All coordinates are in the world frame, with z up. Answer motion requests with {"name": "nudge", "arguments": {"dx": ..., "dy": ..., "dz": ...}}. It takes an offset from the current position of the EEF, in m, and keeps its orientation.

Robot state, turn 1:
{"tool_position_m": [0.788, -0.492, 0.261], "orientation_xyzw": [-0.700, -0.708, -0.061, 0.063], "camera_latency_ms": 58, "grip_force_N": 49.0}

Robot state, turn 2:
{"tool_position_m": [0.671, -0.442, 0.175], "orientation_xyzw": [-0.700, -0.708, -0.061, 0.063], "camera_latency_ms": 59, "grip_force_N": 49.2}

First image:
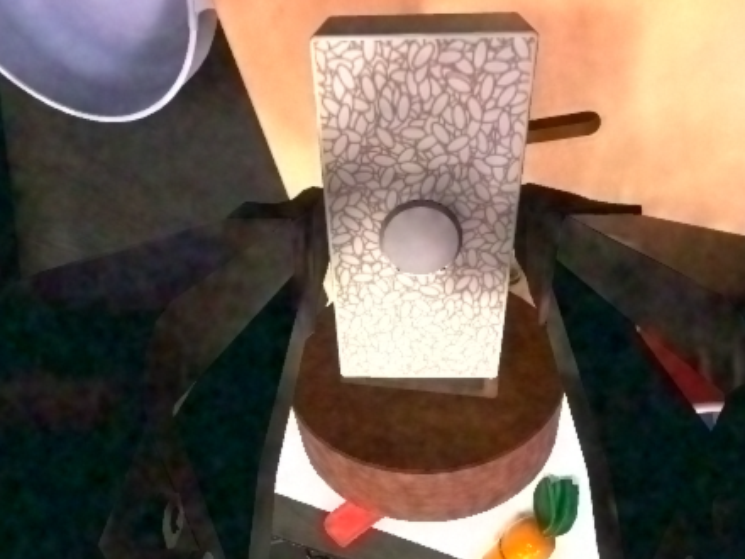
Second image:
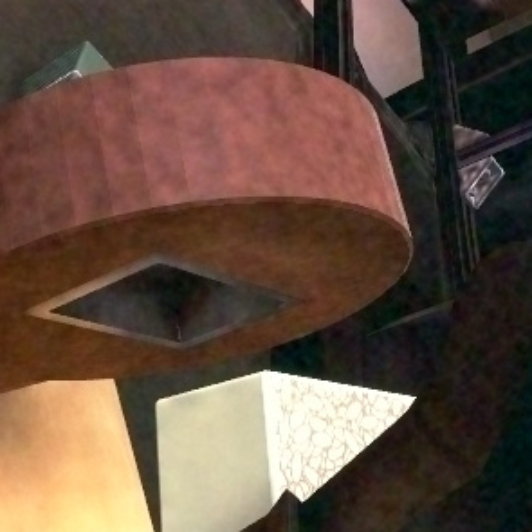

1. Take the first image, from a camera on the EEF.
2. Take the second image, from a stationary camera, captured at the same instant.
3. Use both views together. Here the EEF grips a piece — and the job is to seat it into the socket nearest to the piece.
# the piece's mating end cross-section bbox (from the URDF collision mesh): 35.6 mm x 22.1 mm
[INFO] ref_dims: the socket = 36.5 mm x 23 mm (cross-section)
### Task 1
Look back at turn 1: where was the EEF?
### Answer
[0.788, -0.492, 0.261]
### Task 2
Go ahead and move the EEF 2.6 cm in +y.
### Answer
{"name": "nudge", "arguments": {"dx": 0.000, "dy": 0.026, "dz": 0.000}}
